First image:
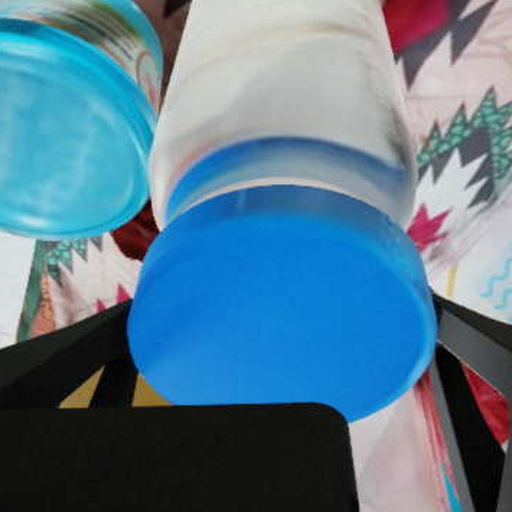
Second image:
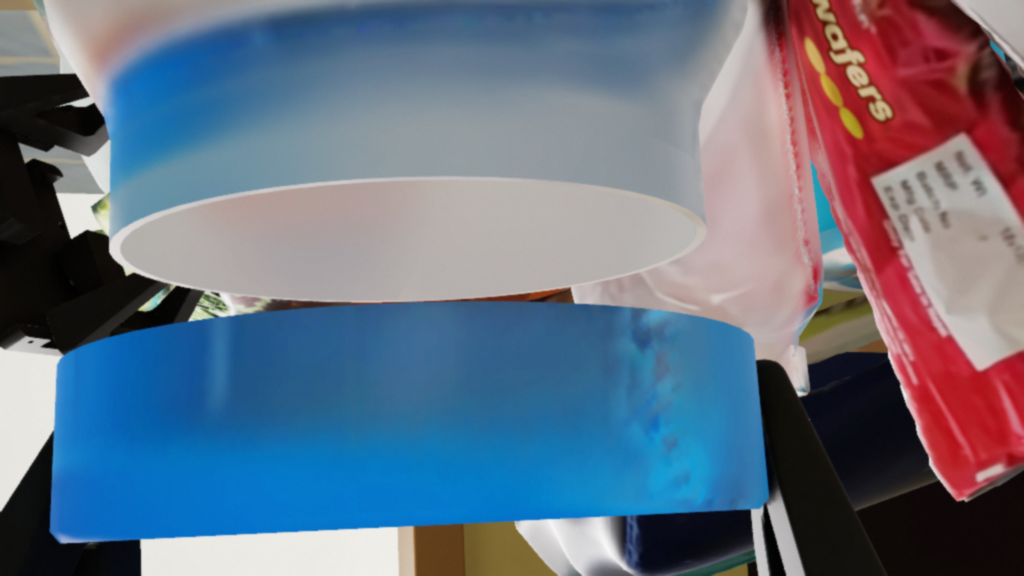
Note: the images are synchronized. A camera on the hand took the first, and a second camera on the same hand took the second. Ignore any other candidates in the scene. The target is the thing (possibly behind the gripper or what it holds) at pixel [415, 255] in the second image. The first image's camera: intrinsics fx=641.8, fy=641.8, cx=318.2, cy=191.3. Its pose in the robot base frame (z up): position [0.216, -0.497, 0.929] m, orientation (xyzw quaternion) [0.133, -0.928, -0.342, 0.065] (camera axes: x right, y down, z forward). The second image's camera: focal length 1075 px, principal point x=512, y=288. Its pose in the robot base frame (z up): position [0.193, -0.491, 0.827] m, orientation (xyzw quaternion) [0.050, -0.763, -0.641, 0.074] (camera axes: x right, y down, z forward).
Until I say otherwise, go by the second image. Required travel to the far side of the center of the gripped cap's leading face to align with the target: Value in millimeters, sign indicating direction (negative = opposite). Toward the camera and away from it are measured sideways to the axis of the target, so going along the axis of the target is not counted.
6

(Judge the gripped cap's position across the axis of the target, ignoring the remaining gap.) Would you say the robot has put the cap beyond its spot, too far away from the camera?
No

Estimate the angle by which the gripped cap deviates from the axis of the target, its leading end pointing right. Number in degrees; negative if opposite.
0.2

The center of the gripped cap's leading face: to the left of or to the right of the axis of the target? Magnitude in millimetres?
0 mm

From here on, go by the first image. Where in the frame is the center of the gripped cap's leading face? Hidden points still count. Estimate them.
x=284, y=297

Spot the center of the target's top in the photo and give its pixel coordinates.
x=283, y=270

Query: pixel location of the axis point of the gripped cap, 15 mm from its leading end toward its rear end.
x=284, y=340

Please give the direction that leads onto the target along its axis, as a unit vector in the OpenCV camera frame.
[-0.03, -0.65, 0.76]

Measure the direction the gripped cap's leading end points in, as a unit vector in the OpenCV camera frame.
[-0.03, -0.62, 0.79]

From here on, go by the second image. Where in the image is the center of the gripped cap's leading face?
x=416, y=369

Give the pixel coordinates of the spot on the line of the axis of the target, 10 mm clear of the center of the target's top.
x=418, y=334

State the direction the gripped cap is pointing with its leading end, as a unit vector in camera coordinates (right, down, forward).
[-0.05, -0.98, 0.21]

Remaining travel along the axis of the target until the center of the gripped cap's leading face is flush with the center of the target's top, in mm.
15 mm

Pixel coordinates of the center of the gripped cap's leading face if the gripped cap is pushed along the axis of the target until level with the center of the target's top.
x=412, y=246

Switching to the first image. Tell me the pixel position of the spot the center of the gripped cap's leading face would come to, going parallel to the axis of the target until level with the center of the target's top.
x=285, y=257
